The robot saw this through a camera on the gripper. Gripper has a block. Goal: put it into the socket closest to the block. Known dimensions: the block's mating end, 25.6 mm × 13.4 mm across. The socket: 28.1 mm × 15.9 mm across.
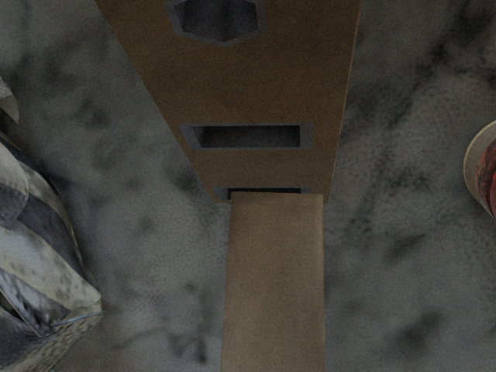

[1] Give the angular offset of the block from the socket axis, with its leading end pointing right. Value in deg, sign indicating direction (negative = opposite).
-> 1

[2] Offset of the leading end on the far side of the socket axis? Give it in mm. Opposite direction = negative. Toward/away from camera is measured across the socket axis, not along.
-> 15.3

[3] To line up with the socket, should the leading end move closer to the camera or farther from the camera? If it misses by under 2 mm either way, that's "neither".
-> Closer

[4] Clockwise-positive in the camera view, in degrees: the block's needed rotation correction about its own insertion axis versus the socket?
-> -4°

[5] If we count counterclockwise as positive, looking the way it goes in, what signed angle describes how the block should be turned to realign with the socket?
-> 4°

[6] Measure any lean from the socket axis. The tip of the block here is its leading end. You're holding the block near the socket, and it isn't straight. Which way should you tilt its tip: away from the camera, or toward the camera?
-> toward

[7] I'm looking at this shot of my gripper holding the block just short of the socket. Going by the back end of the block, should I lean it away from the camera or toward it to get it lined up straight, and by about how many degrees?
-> Away from the camera, 8°

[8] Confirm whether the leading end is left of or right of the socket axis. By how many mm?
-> Right, 8.3 mm
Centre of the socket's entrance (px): (247, 137)
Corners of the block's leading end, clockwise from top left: (230, 190), (323, 193), (318, 211), (232, 209)
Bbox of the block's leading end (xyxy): [230, 190, 323, 211]
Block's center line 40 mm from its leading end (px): (273, 343)
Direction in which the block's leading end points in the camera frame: [0.04, -0.91, 0.42]
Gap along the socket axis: 13.7 mm
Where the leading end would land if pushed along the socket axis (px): (276, 156)
